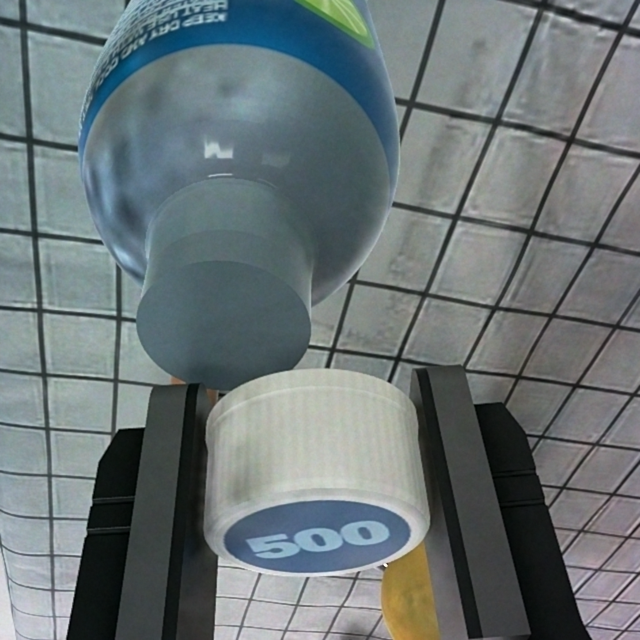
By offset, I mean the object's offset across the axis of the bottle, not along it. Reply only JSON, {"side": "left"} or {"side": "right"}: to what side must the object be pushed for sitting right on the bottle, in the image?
{"side": "left"}
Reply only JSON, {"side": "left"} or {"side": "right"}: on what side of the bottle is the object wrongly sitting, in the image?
{"side": "right"}
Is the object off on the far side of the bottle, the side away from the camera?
Yes
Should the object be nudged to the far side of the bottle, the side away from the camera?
No
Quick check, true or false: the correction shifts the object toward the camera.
True
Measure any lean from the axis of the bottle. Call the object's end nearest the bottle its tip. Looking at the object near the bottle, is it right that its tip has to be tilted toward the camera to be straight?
No
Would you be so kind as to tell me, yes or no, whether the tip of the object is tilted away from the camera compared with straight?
No
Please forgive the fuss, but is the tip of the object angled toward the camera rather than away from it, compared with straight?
Yes
